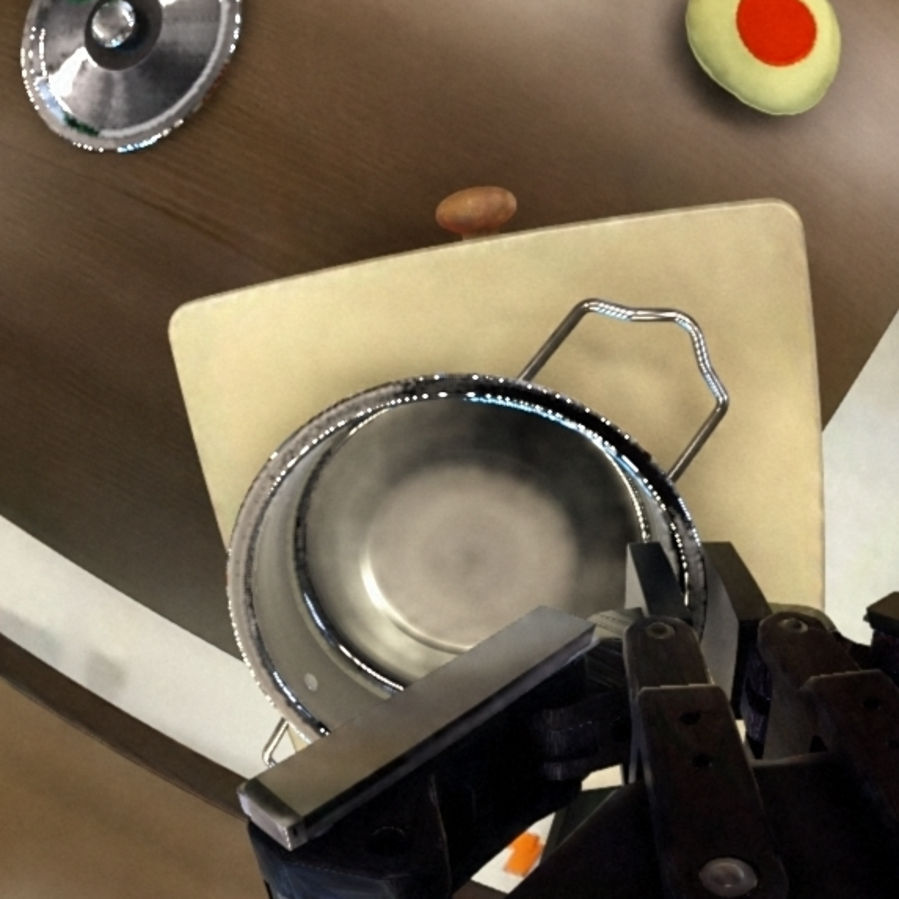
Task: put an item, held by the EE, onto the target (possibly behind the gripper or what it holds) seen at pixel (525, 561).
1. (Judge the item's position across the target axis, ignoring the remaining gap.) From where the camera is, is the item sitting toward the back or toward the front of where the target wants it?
front

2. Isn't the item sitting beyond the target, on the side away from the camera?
No

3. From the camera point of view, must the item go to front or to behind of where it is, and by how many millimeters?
To behind, 1.0 mm

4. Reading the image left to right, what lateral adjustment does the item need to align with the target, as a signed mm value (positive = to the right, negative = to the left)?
+12.8 mm
